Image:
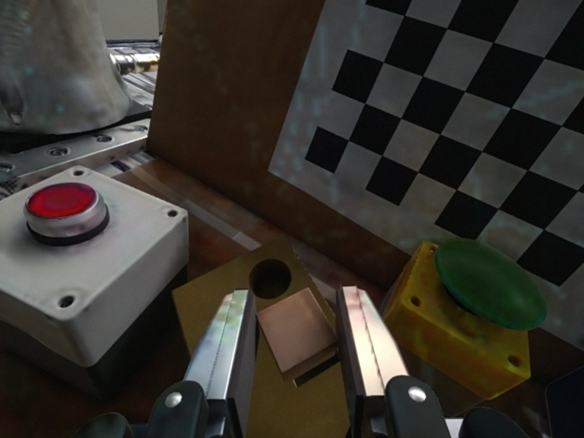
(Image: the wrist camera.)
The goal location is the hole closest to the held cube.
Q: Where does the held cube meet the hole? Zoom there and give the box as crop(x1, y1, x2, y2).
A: crop(220, 280, 360, 420)
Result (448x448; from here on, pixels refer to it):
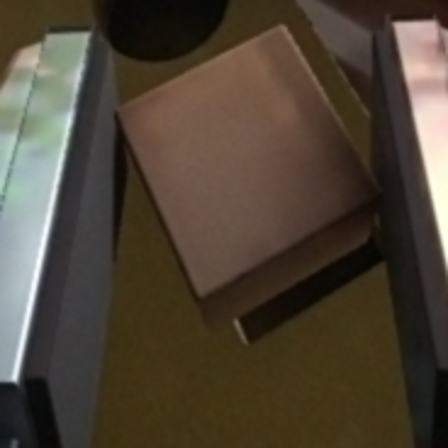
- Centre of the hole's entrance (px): (279, 219)
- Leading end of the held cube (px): (248, 202)
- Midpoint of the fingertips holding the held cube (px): (245, 81)
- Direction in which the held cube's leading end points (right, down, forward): [0.04, 0.59, 0.81]
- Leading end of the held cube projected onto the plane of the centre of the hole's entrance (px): (264, 241)
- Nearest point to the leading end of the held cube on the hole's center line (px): (266, 178)

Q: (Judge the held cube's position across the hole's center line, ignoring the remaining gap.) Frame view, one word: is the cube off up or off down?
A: down

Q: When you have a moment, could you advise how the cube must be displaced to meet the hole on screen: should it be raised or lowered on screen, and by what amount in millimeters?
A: Raised, 3 mm

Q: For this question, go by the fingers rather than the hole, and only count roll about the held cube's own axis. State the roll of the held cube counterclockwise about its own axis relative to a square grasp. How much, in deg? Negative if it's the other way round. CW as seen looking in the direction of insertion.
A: 26

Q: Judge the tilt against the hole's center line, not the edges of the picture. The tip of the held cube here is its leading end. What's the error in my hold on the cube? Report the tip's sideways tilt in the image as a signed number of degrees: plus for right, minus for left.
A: -4°
